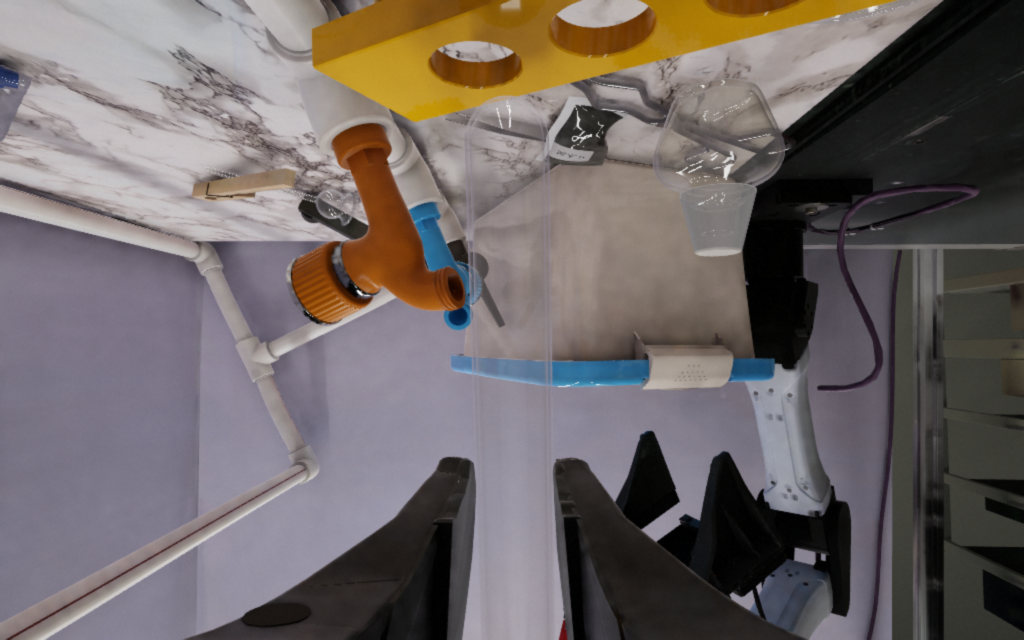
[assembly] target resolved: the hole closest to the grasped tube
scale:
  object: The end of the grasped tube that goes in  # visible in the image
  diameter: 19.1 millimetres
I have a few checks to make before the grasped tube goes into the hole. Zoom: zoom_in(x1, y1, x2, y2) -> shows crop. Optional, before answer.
zoom_in(260, 0, 790, 530)
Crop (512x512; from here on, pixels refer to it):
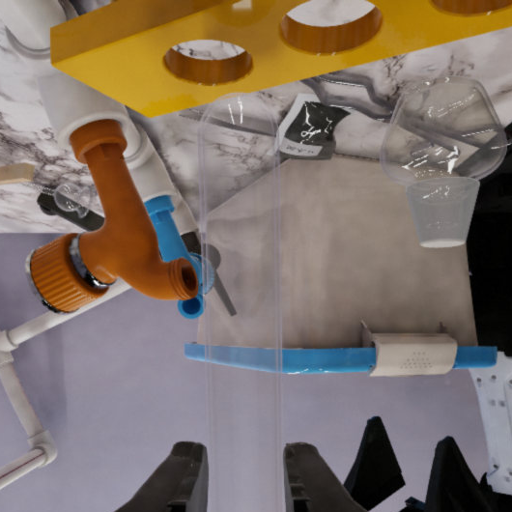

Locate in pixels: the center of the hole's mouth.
[208, 64]

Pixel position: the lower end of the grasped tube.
[237, 93]

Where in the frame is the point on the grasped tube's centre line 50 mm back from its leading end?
[242, 302]

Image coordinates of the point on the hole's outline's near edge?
[207, 40]

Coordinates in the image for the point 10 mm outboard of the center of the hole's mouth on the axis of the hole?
[208, 104]

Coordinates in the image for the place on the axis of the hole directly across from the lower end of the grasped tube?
[208, 102]

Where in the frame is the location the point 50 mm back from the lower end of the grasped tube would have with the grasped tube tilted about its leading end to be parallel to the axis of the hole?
[237, 303]

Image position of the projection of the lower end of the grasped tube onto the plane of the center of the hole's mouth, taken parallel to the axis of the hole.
[237, 54]

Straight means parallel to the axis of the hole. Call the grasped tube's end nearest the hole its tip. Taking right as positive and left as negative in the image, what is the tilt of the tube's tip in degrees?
-1.8°

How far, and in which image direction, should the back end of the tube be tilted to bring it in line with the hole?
1.8° to the left

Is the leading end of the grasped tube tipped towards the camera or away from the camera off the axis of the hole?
towards

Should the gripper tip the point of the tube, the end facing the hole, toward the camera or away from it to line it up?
Away from it

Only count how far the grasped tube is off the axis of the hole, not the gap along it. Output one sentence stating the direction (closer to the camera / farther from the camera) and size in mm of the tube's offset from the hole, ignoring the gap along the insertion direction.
The tube is 5.3 mm closer to the camera.

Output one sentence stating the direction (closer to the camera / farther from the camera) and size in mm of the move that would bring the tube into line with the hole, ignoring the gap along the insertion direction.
Move it 5.3 mm farther from the camera.

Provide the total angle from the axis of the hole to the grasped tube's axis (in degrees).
10.7°
